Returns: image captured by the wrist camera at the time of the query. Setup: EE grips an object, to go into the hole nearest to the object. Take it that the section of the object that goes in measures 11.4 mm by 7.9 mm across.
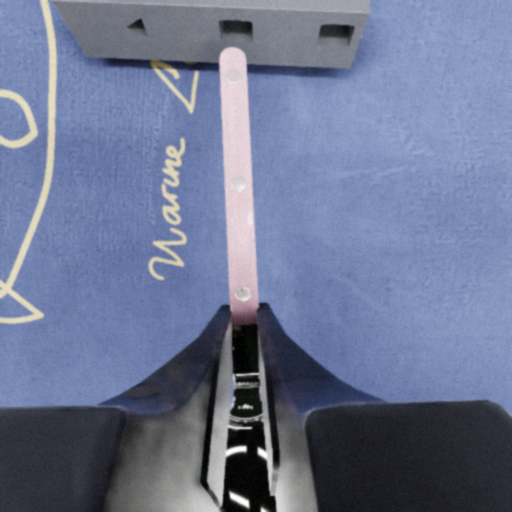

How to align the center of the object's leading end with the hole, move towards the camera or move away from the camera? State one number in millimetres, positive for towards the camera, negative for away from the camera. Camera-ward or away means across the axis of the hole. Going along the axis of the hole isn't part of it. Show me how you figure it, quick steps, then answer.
Leading end at [232, 52], hole at [236, 31]
Gap along the axis ≈ 19.4 mm
Pushed straight in, it lands at [235, 15]
Its miss has a component of 16.0 px towards the camera
Scale that way ≈ 1.92 px/mm
Offset = 16.0 / 1.92 = 8.3 mm
=> -8.3
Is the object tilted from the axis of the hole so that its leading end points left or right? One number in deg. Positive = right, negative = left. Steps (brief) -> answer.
Leading end at [232, 52]
50 mm back along its center line: [237, 165]
If it were straight, that would be at [222, 157]
The difference has a component of 15.5 px right
At about 2.43 px/mm, that's 15.5 / 2.43 = 6.4 mm
Its rear end leans asin(6.4 / 50) = 7° that way, so its leading end points left
=> -7
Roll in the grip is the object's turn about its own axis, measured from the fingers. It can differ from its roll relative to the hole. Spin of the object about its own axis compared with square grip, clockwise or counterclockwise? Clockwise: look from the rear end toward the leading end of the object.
clockwise
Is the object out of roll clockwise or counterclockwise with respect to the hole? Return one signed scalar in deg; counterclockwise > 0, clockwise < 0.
-6
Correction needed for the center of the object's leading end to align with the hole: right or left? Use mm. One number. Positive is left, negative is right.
-1.0
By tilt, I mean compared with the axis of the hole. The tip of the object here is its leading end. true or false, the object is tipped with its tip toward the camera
true
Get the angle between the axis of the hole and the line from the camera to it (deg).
44 degrees
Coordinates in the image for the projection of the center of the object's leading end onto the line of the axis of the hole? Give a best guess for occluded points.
[233, 67]
